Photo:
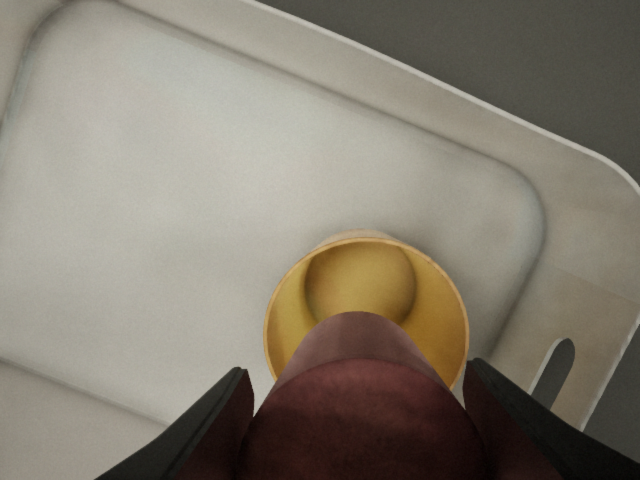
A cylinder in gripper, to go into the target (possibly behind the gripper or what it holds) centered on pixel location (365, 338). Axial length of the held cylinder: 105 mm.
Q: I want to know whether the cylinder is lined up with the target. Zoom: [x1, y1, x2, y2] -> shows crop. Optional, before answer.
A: [260, 120, 620, 480]
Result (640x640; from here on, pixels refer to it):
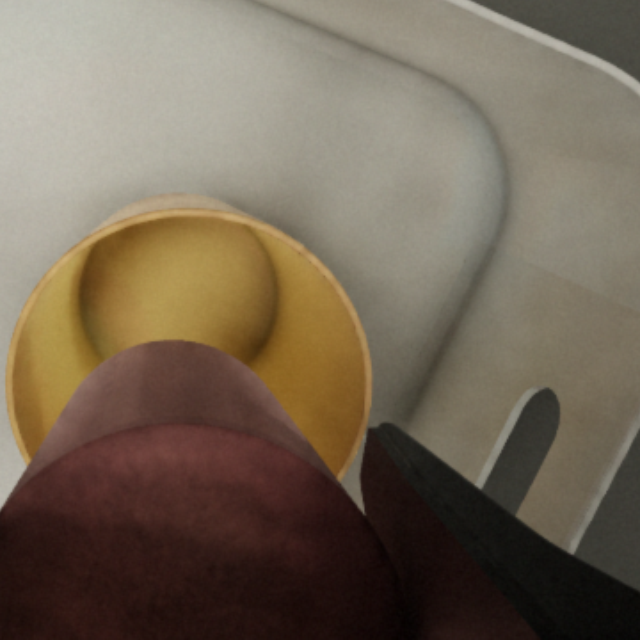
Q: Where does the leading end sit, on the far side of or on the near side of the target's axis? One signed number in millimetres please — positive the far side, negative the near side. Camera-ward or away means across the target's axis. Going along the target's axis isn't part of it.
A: 4
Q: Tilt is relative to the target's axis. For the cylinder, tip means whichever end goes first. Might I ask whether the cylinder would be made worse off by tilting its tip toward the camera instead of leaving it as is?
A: No
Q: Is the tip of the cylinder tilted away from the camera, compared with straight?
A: Yes
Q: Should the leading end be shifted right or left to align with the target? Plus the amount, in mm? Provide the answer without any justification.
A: Right, 4 mm
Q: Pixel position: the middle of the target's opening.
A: (188, 389)
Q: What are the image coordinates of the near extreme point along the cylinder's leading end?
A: (162, 339)
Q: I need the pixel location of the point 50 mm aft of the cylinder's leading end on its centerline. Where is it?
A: (175, 521)
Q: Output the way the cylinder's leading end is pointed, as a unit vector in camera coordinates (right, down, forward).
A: [0.05, 0.03, 1.00]
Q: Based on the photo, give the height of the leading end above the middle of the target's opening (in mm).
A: 27 mm
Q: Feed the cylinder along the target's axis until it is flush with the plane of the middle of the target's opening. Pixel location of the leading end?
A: (169, 406)
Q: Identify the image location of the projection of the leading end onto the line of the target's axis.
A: (193, 438)
